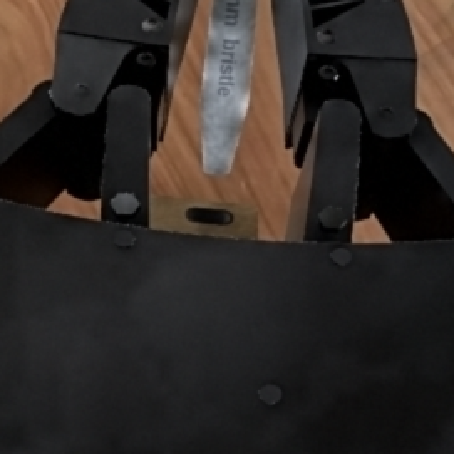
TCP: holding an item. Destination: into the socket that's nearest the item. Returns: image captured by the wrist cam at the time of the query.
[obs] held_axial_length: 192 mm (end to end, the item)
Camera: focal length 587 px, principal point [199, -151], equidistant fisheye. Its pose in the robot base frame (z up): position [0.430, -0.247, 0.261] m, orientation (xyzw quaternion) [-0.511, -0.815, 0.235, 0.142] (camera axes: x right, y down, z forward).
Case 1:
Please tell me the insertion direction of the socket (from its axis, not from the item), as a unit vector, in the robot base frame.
[0.81, 0.29, -0.52]

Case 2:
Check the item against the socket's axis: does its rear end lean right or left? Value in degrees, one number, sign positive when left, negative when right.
0

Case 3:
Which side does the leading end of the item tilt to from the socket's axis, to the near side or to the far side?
Far side

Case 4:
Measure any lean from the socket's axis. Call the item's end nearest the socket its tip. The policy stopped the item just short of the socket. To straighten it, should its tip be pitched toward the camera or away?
Its tip should be pitched toward the camera.
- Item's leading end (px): [216, 169]
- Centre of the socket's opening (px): [209, 216]
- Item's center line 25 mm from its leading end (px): [222, 113]
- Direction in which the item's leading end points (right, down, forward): [-0.07, 0.98, 0.19]
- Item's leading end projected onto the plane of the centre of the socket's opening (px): [210, 215]
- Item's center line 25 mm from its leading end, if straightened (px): [224, 105]
